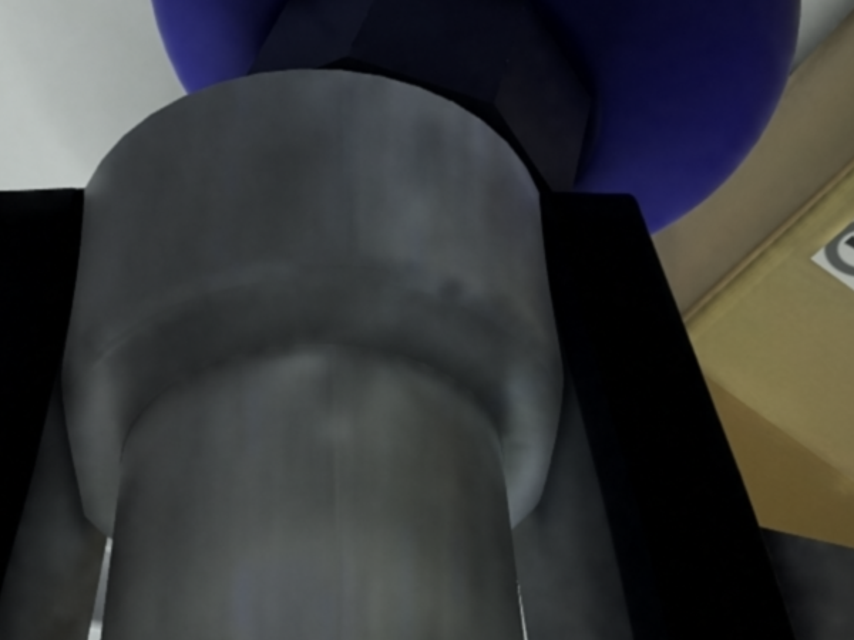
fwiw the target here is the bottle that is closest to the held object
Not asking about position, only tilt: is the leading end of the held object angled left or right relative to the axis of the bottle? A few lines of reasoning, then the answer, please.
Leading end at (313, 251)
20 mm back along its center line: (314, 535)
If it were straight, that would be at (198, 523)
The difference has a component of 111.5 px right
At about 19.96 px/mm, that's 111.5 / 19.96 = 5.6 mm
Its rear end leans asin(5.6 / 20) = 16° that way, so its leading end points left
=> left
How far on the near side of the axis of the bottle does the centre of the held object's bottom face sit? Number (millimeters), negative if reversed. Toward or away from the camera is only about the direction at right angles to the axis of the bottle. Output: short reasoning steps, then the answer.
Leading end at (313, 251), bottle at (383, 208)
Gap along the axis ≈ 4.5 mm
Pushed straight on, it lands at (333, 203)
Its miss has a component of 14.0 px to the far side
Scale that way ≈ 11.07 px/mm
Offset = 14.0 / 11.07 = 1.3 mm
=> -1.3
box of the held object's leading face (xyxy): [74, 64, 545, 401]
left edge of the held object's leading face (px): (76, 208)
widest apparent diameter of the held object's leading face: 471 px
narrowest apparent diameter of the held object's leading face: 335 px
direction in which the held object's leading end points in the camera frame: [-0.06, -0.62, 0.78]
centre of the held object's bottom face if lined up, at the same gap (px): (365, 256)
